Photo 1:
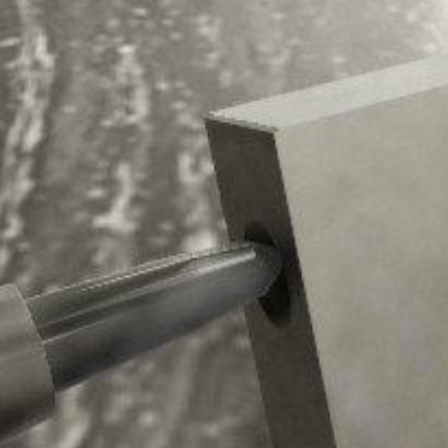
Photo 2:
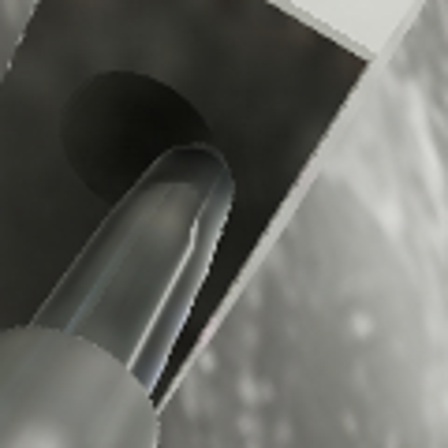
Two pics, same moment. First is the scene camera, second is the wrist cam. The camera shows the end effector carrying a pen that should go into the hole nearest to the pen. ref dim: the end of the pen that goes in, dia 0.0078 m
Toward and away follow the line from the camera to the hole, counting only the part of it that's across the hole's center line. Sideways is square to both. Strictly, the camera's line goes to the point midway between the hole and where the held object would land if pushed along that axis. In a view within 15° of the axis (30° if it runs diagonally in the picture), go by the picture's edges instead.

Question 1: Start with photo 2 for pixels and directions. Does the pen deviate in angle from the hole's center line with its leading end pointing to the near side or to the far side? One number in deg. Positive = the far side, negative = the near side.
-1
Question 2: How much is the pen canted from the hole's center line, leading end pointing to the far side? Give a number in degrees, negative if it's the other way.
-1
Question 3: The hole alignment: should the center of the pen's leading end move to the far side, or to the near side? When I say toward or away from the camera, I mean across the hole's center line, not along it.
Far side
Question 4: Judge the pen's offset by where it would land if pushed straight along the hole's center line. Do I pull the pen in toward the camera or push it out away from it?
Push it out away from the camera, 2.9 mm.
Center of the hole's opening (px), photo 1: (266, 274)
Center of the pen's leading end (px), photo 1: (277, 258)
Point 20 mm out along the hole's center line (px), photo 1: (59, 340)
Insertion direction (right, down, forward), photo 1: [0.90, -0.23, 0.38]
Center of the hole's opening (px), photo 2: (137, 146)
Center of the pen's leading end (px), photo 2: (208, 156)
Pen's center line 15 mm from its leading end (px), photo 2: (117, 311)
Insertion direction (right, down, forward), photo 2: [0.49, -0.61, 0.62]
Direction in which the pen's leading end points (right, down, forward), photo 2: [0.44, -0.66, 0.61]
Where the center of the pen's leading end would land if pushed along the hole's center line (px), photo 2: (208, 156)
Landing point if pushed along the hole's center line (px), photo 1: (278, 258)
